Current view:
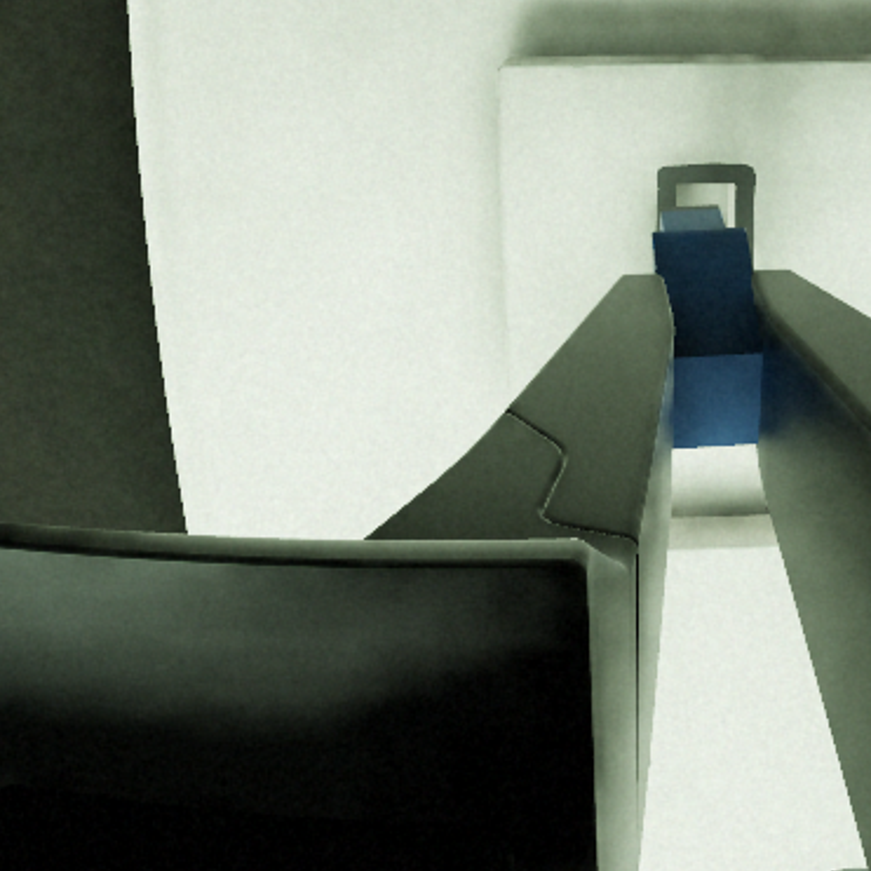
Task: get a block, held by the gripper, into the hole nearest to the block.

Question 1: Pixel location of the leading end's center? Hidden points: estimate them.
[690, 282]

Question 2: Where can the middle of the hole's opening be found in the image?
[705, 259]

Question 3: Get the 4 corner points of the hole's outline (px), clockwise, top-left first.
[675, 183], [736, 182], [733, 332], [674, 333]

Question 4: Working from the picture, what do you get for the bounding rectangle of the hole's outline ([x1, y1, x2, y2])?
[674, 182, 736, 333]

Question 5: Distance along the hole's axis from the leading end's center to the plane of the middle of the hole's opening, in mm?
14.6 mm

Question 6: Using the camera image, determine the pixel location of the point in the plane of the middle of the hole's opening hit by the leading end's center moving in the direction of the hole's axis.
[681, 247]

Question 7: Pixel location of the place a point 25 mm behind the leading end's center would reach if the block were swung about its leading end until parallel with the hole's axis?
[711, 364]

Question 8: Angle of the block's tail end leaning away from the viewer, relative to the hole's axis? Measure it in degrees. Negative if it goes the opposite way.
7.8

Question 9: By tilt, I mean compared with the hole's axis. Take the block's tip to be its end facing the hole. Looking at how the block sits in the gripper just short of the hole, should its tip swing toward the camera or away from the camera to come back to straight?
Its tip should swing 7.8° away from the camera.

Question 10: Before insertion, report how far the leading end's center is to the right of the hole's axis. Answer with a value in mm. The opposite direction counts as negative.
-2.4

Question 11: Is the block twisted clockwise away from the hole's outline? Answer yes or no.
No

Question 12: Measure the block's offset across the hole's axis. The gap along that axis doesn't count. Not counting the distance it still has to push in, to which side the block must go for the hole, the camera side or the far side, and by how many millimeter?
To the far side, 2.3 mm.

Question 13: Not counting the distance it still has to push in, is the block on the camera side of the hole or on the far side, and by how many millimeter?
On the camera side, 2.3 mm.
